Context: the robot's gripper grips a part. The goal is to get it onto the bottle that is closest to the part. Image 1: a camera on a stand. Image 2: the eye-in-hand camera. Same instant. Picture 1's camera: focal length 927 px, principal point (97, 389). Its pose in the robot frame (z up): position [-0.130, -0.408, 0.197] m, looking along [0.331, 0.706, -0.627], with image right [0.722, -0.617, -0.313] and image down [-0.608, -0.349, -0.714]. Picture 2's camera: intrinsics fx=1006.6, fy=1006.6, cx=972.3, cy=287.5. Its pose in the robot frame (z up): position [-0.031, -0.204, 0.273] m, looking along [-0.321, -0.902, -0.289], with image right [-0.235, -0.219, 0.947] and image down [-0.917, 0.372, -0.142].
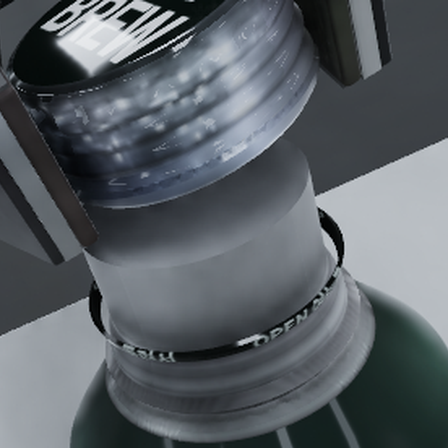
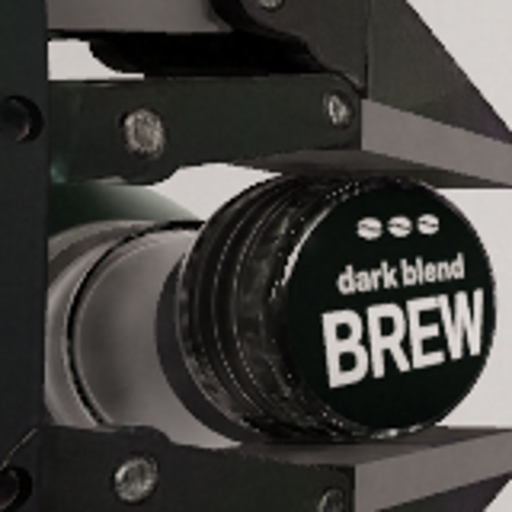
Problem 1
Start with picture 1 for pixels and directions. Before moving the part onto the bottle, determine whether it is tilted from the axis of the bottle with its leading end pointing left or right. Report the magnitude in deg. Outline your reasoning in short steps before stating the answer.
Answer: Leading end at (185, 123)
10 mm back along its center line: (156, 59)
If it were straight, that would be at (165, 54)
The difference has a component of 10.6 px left
At about 7.81 px/mm, that's 10.6 / 7.81 = 1.4 mm
Its back end leans asin(1.4 / 10) = 8° that way, so its leading end points right
=> right, 8°
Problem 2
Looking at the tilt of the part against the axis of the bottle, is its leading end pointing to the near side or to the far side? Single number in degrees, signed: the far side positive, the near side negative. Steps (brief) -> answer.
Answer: If it were straight, the part would be seen about 64° from end-on
It's seen about 64° from end-on
Its back end leans 64 - 64 = 0°
=> 0
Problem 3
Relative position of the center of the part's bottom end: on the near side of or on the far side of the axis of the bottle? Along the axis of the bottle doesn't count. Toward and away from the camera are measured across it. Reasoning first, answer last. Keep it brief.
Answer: Picture 1: leading end at (185, 123), bottle at (188, 194)
Picture 2: leading end at (307, 307), bottle at (275, 334)
Let g be the gap along the axis, d the offset away from picture 1's camera, and s the offset to the right in picture 1
s ≈ 2.3 mm
In picture 1 it looks 9.3 mm out along the axis: 0.87 g + 0.49 d = 9.3
In picture 2 it looks 4.4 mm out along the axis: 0.62 g - 0.73 d + 0.29 s = 4.4
Solving: g = 9.2 mm, d = 2.7 mm
=> far side
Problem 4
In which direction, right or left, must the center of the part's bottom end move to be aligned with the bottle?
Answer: left
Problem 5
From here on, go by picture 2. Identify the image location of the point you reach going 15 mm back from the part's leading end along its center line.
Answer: (387, 307)
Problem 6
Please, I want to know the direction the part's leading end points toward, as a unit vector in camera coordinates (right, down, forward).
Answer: [-0.95, 0.01, 0.31]
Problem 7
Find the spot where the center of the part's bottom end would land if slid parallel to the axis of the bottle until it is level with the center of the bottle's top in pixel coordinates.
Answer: (260, 315)
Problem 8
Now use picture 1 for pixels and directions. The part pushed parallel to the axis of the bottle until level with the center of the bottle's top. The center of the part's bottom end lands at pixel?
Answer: (201, 180)
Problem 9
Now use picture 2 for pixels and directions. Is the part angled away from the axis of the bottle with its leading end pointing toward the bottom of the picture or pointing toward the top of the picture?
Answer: up
